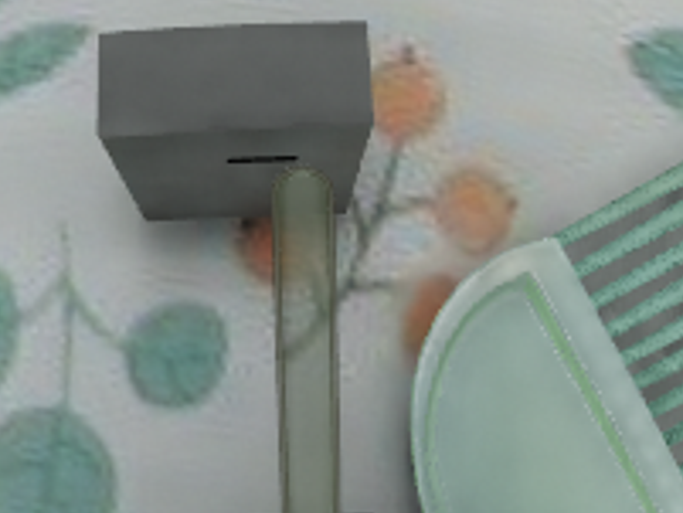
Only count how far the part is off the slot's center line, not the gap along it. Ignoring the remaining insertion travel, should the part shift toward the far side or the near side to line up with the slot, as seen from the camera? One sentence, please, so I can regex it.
It should shift toward the near side.
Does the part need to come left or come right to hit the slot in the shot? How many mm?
Left, 6.5 mm
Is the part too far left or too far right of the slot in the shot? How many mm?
Right, 6.5 mm
